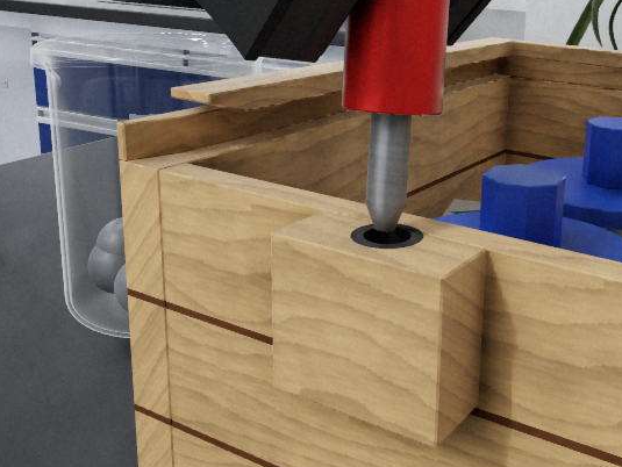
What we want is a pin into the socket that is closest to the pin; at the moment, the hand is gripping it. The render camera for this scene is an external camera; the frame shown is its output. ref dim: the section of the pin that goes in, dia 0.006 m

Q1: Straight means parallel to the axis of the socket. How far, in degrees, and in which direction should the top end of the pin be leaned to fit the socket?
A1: 2° to the left
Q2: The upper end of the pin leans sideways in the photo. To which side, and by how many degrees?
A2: Right, 2°
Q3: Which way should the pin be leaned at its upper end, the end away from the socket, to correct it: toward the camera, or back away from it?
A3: Toward the camera
